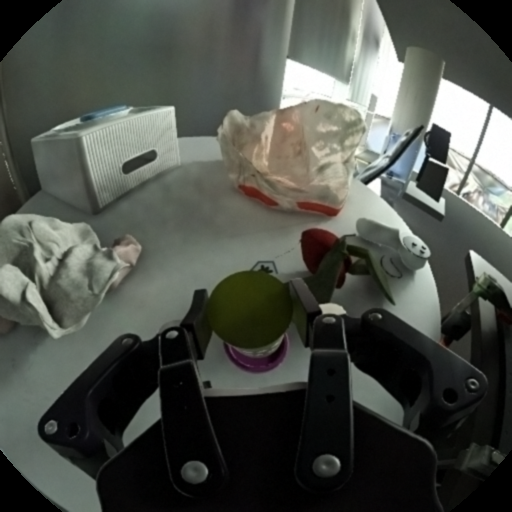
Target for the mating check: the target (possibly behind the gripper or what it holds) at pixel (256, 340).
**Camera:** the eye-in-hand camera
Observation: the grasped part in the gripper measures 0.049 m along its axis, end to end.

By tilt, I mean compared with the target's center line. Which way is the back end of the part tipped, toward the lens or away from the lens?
Toward the lens

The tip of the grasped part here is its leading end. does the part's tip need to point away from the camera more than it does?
no

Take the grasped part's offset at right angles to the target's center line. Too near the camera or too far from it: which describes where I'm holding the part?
Too far from it.

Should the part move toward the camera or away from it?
toward

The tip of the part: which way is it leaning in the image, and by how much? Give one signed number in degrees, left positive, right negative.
-6.5°
